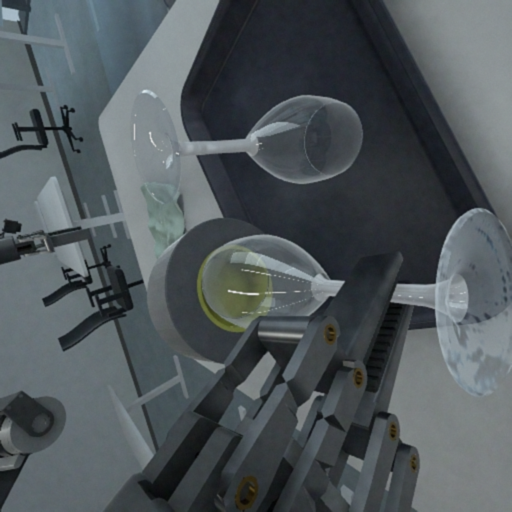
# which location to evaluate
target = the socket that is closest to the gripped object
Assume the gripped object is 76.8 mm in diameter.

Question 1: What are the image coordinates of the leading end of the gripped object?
(237, 280)
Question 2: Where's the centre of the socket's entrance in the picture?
(238, 287)
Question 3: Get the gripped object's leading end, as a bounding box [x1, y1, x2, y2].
[201, 242, 268, 318]
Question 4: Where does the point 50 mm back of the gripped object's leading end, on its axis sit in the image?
(267, 282)
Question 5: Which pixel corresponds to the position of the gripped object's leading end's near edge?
(202, 289)
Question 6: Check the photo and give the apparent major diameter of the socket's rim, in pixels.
80 px
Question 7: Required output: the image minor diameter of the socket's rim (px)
68 px
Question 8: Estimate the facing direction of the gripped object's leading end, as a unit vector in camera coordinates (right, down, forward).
[-0.53, 0.04, 0.85]
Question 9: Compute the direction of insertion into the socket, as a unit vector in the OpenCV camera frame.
[-0.56, 0.22, 0.79]
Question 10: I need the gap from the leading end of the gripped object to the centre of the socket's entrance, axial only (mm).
10.5 mm
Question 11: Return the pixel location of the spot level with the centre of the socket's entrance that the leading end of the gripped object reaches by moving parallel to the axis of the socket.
(231, 282)
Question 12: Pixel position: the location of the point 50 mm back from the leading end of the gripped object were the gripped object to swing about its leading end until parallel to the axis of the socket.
(269, 270)
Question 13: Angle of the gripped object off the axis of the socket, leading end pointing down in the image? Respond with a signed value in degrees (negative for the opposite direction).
-10.1
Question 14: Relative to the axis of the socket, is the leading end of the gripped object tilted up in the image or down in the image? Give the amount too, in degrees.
Up, 10.1°
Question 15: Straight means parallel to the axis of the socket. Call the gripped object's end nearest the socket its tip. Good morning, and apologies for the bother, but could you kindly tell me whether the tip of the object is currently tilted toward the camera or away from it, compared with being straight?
Away
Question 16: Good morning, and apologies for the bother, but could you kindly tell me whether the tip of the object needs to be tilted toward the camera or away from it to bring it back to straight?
Toward
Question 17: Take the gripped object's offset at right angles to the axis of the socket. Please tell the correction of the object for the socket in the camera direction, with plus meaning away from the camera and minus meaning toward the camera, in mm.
+5.5 mm
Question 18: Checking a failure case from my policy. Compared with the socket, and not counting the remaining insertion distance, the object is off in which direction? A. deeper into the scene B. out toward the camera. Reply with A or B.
B
